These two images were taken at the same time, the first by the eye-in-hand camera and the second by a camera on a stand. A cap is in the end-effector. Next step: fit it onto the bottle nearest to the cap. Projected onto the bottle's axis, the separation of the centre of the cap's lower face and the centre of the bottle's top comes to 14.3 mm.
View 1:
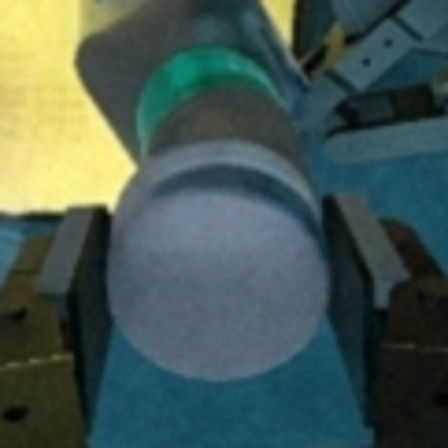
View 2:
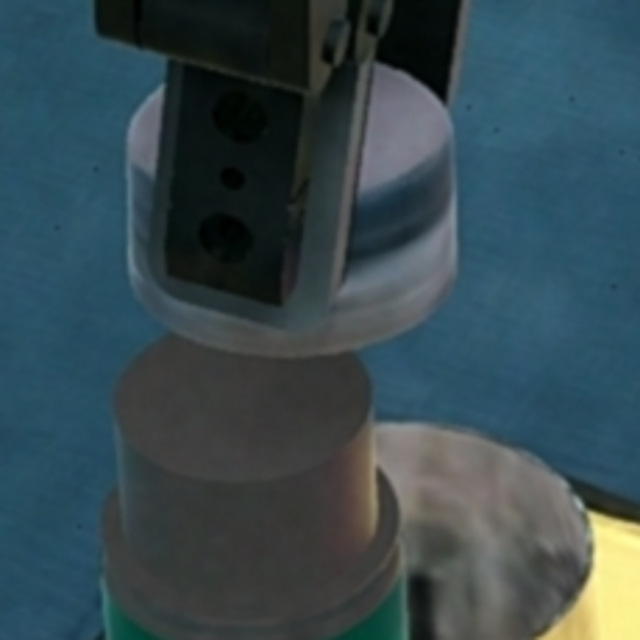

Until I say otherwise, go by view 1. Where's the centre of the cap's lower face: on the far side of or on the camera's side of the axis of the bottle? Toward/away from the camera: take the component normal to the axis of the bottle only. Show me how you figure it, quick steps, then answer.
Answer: View 1: leading end at [215, 229], bottle at [243, 212]
View 2: leading end at [293, 271], bottle at [242, 396]
Let g be the gap along the axis, d the offset away from view 1's camera, and s the offset to the right in view 1
s ≈ -6.3 mm
In view 1 it looks 1.4 mm out along the axis: 0.49 g + 0.87 d + 0.03 s = 1.4
In view 2 it looks 14.5 mm out along the axis: 0.78 g + 0.09 d - 0.62 s = 14.5
Solving: g = 14.3 mm, d = -6.2 mm
Answer: Camera's side

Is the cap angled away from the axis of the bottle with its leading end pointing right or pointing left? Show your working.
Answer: Leading end at [215, 229]
20 mm back along its center line: [218, 290]
If it were straight, that would be at [231, 288]
The difference has a component of 12.8 px left
At about 5.92 px/mm, that's 12.8 / 5.92 = 2.2 mm
Its back end leans asin(2.2 / 20) = 6° that way, so its leading end points right
Answer: Right
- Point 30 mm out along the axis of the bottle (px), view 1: [271, 293]
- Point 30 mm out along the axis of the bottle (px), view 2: [229, 196]
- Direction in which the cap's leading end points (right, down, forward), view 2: [0.02, 0.83, 0.56]
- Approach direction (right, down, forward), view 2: [0.05, 0.76, 0.65]
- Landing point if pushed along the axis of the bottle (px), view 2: [298, 365]
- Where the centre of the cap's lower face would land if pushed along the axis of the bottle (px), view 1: [206, 195]
